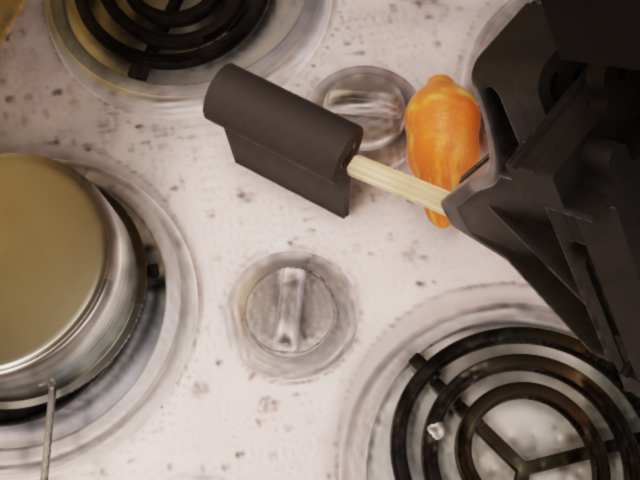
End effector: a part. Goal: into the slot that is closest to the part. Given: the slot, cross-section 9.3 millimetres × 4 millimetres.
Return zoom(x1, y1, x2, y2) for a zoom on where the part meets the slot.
zoom(290, 110, 400, 220)
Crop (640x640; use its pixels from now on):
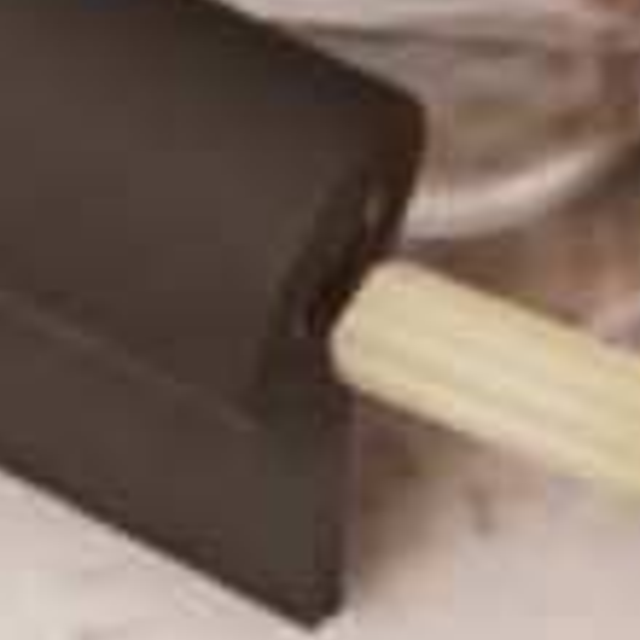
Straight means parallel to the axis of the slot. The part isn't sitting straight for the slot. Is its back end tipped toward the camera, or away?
Toward
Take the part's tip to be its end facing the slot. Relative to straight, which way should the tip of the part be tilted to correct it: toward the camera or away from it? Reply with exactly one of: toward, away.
toward
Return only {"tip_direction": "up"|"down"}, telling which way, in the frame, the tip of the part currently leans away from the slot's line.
{"tip_direction": "down"}
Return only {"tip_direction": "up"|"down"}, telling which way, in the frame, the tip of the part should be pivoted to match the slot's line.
{"tip_direction": "up"}
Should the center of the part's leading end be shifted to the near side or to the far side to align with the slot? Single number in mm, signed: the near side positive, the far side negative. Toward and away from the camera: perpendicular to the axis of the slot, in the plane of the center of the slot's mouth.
-1
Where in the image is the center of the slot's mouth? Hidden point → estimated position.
(339, 266)
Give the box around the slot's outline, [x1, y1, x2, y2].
[302, 193, 376, 338]
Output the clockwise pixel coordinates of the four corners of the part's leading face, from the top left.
(385, 250), (391, 276), (327, 373), (321, 348)
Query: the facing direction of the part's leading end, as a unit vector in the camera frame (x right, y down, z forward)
[-0.84, -0.39, 0.37]
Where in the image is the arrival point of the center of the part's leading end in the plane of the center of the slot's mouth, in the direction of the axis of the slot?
(321, 294)
